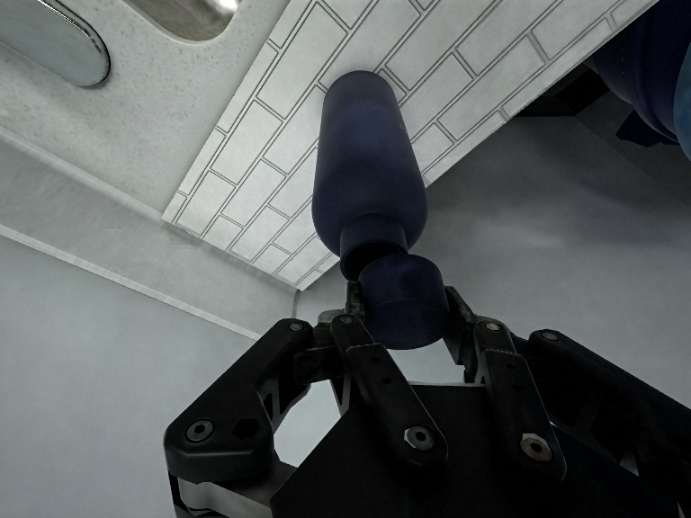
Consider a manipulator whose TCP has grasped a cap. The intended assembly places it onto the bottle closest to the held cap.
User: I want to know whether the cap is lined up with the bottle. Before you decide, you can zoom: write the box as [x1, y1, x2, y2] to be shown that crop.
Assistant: [310, 170, 500, 360]
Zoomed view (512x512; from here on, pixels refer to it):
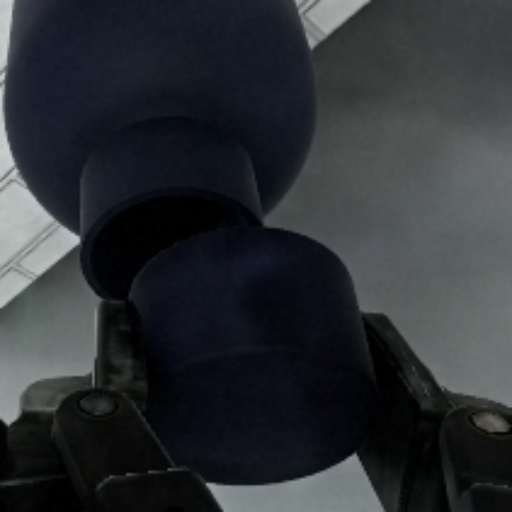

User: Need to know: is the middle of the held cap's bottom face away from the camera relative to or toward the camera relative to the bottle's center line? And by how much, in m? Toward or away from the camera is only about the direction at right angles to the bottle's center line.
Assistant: away, 0.0052 m

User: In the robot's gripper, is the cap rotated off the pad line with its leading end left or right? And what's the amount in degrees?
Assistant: 0 deg

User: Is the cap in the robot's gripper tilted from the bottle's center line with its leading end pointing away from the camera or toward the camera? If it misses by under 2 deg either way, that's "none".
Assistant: none

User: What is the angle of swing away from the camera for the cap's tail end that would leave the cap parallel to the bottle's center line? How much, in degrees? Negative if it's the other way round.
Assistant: -1

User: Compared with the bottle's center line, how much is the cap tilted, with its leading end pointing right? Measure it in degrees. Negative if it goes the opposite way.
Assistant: 2

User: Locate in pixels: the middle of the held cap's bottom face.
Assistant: (238, 301)

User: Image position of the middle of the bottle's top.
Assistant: (174, 258)

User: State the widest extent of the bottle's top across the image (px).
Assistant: 188 px

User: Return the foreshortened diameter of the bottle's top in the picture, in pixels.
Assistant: 130 px

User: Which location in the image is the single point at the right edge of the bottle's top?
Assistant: (269, 246)

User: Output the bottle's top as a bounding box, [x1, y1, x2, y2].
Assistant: [81, 188, 268, 318]

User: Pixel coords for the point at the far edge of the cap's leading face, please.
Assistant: (244, 367)

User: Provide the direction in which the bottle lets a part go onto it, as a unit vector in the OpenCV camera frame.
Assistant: [-0.01, -0.70, 0.71]

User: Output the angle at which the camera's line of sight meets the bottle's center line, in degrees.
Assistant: 46 deg

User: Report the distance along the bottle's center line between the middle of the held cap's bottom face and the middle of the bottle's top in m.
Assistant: 0.0085 m

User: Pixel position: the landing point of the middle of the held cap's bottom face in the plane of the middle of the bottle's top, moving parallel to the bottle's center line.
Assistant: (233, 269)

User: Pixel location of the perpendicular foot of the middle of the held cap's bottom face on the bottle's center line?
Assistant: (177, 290)
